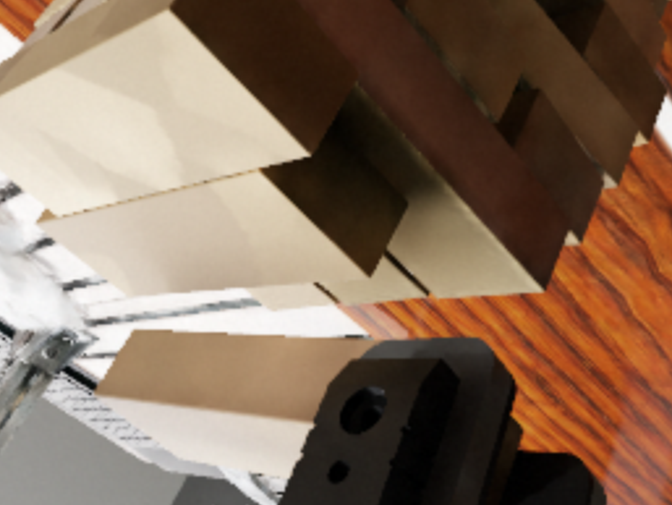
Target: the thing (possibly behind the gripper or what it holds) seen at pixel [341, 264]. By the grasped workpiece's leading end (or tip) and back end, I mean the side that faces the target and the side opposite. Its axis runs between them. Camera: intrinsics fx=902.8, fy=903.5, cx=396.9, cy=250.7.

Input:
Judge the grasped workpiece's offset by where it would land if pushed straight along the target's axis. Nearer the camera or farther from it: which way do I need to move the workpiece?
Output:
Farther from it.
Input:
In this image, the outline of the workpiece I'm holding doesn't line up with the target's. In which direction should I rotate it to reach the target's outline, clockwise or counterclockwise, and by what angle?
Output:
Counterclockwise, 5°.
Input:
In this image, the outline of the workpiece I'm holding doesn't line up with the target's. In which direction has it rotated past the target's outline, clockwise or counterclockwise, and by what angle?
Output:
Clockwise, 5°.
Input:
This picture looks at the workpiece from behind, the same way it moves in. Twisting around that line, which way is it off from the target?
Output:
Clockwise.
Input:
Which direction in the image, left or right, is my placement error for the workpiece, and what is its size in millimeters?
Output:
Right, 3.9 mm
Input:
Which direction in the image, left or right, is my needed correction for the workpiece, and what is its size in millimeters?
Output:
Left, 3.9 mm
